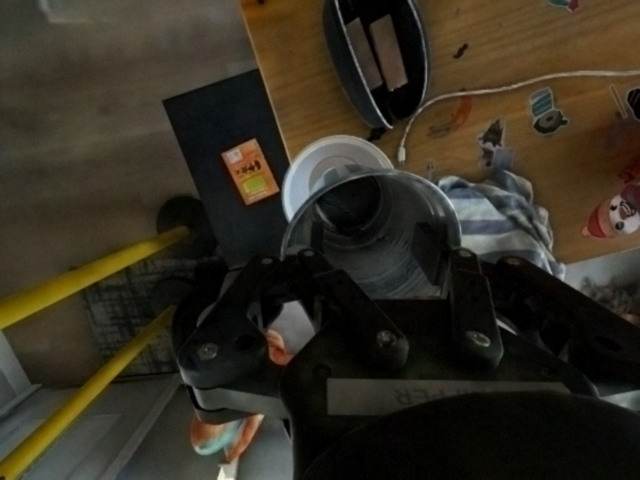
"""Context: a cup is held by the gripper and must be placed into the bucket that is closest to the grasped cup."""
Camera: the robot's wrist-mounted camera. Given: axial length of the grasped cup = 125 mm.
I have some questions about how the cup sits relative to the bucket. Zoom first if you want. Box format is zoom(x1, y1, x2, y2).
zoom(230, 120, 430, 320)
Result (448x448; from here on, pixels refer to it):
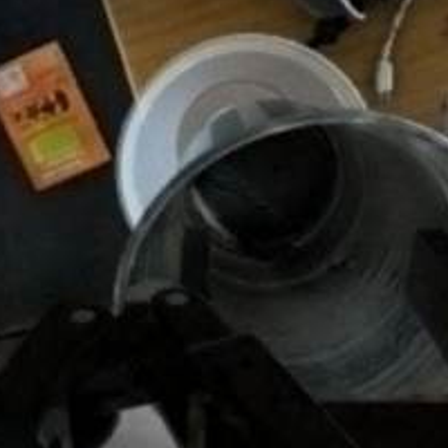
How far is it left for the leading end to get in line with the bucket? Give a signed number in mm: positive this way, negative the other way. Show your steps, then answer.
Leading end at (260, 174), bucket at (246, 174)
Gap along the axis ≈ 4.6 mm
Pushed straight in, it lands at (259, 173)
Its miss has a component of 13.5 px right
Scale that way ≈ 2.28 px/mm
Offset = 13.5 / 2.28 = 5.9 mm
Final answer: +5.9
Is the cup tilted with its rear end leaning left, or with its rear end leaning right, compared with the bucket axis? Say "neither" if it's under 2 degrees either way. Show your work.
Leading end at (260, 174)
50 mm back along its center line: (273, 214)
If it were straight, that would be at (268, 193)
The difference has a component of 6.4 px right
At about 2.84 px/mm, that's 6.4 / 2.84 = 2.3 mm
Its rear end leans asin(2.3 / 50) = 3° that way, so its leading end points left
Final answer: Right
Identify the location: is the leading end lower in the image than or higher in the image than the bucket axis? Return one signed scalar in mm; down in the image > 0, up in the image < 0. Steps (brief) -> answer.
Leading end at (260, 174), bucket at (246, 174)
Gap along the axis ≈ 4.6 mm
Pushed straight in, it lands at (259, 173)
Its miss has a component of 1.7 px up in the image
Scale that way ≈ 2.28 px/mm
Offset = 1.7 / 2.28 = 0.7 mm
Final answer: -0.7
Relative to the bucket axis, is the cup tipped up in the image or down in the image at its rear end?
Down
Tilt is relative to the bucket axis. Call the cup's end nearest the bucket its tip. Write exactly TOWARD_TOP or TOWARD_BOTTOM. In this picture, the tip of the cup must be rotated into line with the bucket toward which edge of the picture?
TOWARD_BOTTOM
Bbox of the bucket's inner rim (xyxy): [122, 42, 372, 292]
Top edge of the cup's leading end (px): (263, 98)
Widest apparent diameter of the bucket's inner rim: 253 px
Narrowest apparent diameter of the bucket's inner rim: 246 px
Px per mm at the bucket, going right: 2.3
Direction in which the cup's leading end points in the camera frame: [-0.01, -0.42, 0.91]
